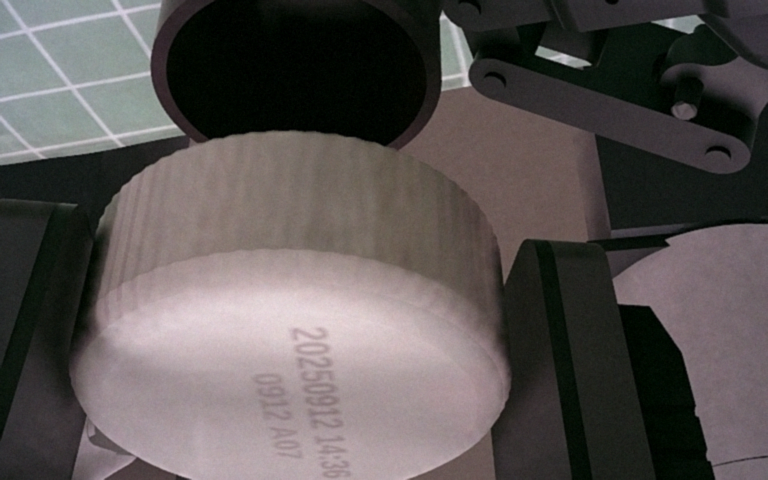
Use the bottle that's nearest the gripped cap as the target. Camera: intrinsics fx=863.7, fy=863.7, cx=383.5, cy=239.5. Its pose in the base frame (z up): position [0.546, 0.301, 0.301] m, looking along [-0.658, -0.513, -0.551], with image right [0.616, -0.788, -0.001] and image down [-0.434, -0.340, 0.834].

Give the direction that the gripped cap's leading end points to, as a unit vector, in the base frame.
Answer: [-0.09, -0.05, -0.99]
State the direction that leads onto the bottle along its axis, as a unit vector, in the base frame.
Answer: [0.00, 0.00, -1.00]
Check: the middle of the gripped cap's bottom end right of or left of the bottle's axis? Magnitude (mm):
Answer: Right, 1.8 mm
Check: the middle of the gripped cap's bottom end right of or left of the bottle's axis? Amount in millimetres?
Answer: Right, 1.8 mm
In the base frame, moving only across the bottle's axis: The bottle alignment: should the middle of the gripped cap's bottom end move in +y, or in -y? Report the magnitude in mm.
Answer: +y, 1.7 mm
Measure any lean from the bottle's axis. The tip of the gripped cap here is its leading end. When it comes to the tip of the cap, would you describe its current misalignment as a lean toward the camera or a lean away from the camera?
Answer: Away
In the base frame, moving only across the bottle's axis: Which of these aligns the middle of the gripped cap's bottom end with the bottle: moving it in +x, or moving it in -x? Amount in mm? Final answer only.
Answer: -x, 0.7 mm
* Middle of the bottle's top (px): (297, 88)
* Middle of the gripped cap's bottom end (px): (300, 273)
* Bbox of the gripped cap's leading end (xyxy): [96, 128, 500, 374]
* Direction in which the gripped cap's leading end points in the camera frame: [-0.02, -0.77, 0.63]
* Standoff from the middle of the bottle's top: 25.8 mm
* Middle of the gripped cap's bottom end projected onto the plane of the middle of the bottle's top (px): (312, 91)
